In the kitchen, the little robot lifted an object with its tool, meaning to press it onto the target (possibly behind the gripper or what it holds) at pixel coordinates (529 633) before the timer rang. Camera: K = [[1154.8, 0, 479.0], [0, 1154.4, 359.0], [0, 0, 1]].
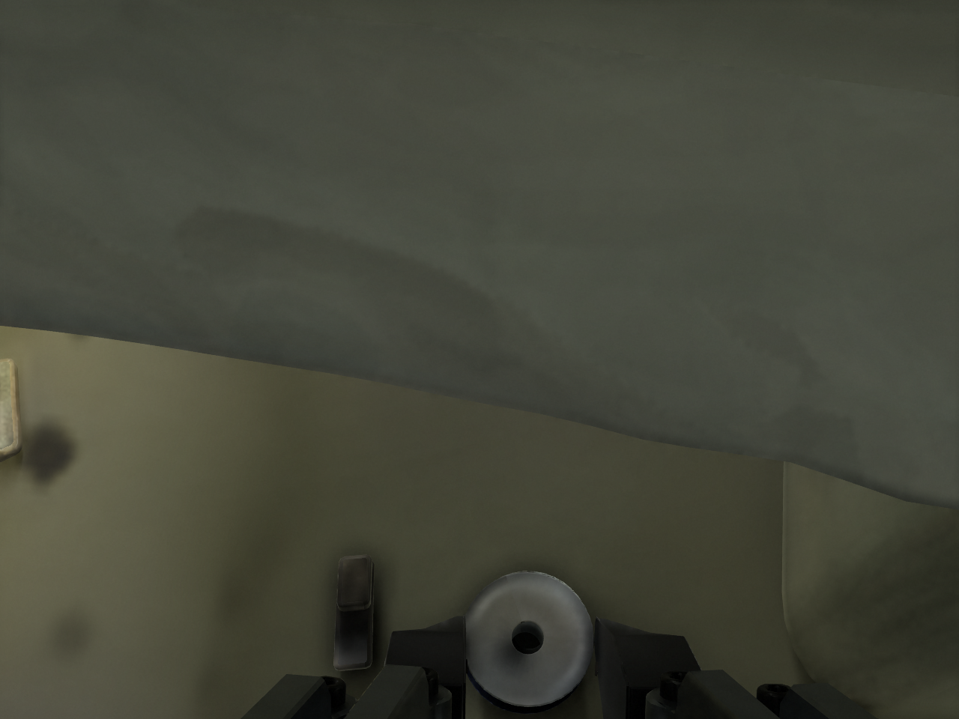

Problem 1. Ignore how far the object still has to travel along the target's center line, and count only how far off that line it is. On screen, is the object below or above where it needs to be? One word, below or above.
below

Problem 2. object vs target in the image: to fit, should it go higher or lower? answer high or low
high

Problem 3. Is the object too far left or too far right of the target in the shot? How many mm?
Left, 1.0 mm

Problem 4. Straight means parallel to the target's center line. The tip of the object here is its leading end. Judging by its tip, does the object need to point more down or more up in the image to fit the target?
up

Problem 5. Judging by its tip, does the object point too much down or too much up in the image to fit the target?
down

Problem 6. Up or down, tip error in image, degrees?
Down 2°
